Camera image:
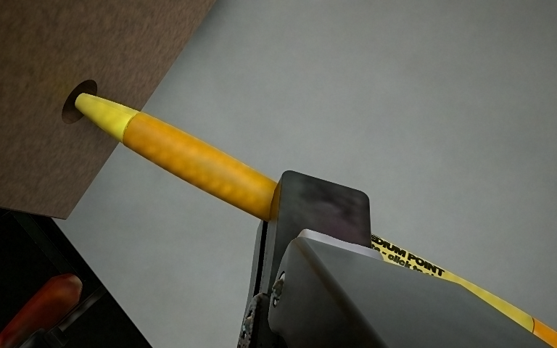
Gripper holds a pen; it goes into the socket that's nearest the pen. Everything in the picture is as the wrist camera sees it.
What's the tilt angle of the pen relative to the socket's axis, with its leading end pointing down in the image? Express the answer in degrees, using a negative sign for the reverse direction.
4

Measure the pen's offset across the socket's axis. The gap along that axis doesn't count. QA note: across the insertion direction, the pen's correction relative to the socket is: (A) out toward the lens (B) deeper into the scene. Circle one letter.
B

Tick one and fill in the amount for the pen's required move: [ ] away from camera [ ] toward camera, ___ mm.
Away from camera, 1.7 mm

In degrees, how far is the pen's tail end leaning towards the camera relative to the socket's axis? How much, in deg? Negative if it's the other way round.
-1

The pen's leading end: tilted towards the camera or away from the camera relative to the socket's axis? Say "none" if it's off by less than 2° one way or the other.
none
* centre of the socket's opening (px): (80, 102)
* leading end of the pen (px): (79, 100)
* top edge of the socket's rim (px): (94, 80)
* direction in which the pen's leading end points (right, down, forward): [-0.88, -0.47, 0.09]
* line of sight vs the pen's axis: 65°

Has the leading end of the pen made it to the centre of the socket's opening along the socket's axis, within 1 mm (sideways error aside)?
yes
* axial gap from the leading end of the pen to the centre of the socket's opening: 0.4 mm
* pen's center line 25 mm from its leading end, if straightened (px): (161, 152)
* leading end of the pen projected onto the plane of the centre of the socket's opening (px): (78, 99)
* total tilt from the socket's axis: 5°
